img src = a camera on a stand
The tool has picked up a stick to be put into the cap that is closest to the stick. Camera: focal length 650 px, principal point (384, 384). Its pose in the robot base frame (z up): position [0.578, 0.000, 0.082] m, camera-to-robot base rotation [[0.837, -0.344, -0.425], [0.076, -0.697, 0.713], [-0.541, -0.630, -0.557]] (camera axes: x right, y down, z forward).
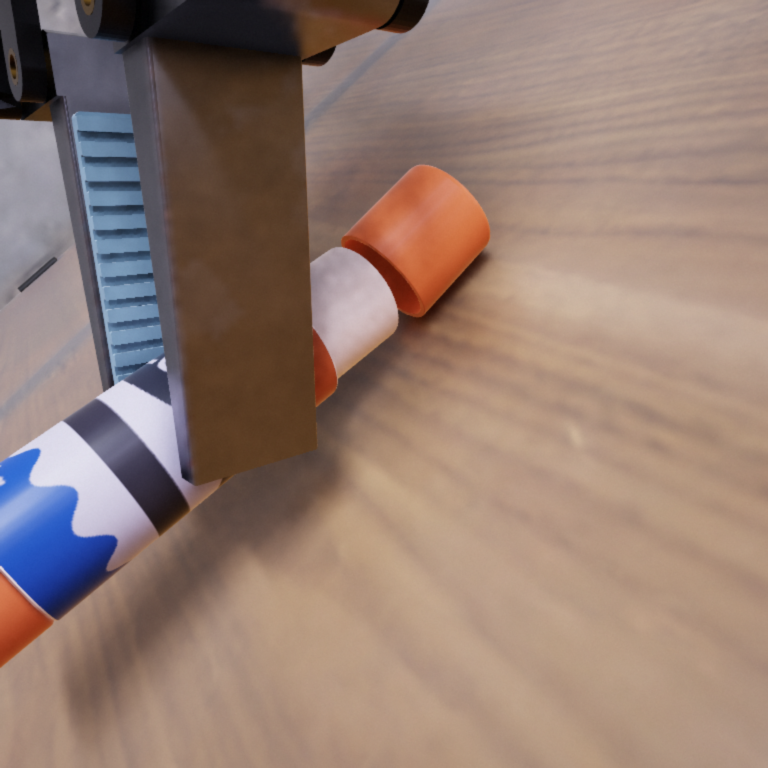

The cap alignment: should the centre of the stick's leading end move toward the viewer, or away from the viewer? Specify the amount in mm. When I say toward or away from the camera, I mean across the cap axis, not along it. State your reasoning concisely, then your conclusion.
Leading end at (359, 293), cap at (382, 277)
Gap along the axis ≈ 8.3 mm
Pushed straight in, it lands at (385, 267)
Its miss has a component of 9.8 px toward the viewer
Scale that way ≈ 1.31 px/mm
Offset = 9.8 / 1.31 = 7.5 mm
Answer: 7.5 mm away
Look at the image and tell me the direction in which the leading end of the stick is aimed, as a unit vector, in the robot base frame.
[0.57, 0.78, -0.25]
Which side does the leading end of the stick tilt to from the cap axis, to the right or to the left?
right
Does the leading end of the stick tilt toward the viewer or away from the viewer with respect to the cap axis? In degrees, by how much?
16° away
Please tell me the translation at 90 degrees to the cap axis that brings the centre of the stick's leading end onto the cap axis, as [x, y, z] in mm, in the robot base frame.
[-4.1, 4.4, -4.5]
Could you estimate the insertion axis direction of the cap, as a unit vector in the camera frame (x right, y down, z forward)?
[0.66, -0.73, 0.18]
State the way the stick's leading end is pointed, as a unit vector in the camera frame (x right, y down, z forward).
[0.67, -0.58, 0.45]
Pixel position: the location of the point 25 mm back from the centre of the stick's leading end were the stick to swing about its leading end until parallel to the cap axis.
(281, 375)
